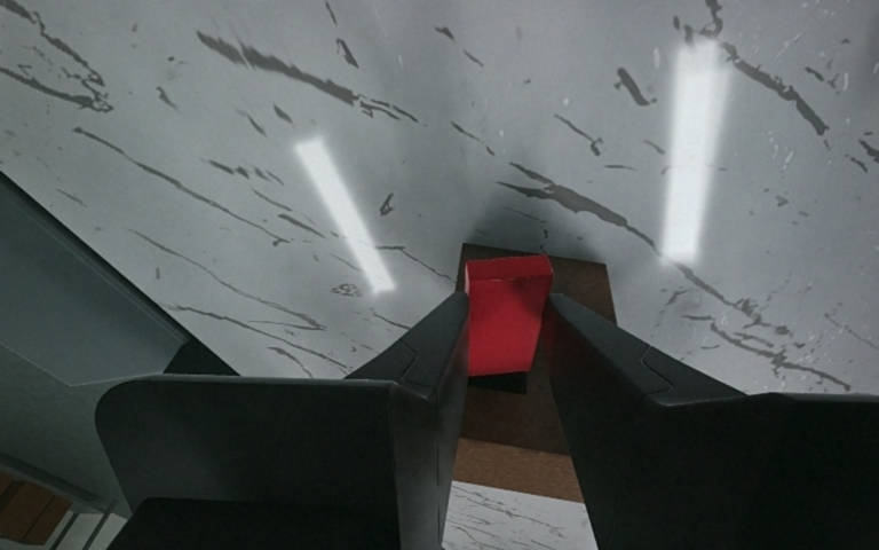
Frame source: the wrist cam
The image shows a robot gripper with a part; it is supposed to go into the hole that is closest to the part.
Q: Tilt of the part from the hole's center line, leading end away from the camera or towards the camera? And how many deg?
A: 4° away
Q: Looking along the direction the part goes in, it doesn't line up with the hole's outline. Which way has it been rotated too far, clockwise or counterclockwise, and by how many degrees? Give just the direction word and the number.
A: counterclockwise 13
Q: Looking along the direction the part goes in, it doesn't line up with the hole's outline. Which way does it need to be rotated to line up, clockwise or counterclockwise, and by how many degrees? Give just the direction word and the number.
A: clockwise 13
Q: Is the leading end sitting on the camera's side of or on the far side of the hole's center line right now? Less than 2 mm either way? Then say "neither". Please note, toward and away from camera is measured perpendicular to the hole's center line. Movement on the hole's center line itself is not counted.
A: neither
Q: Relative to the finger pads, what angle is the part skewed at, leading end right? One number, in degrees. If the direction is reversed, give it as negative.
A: -1
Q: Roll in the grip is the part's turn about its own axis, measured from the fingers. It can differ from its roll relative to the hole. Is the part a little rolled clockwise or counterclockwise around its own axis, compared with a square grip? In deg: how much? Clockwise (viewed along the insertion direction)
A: 8° counterclockwise
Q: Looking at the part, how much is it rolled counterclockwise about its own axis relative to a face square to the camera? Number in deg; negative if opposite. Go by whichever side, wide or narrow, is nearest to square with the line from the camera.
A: 17
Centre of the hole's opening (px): (492,377)
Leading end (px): (496,364)
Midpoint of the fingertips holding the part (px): (498,312)
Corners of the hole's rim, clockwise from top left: (460,361), (526,372), (526,395), (457,384)
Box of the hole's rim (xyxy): [457, 361, 526, 395]
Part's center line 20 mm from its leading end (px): (501,326)
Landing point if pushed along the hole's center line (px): (492,376)
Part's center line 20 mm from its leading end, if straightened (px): (508,323)
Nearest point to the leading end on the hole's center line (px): (496,366)
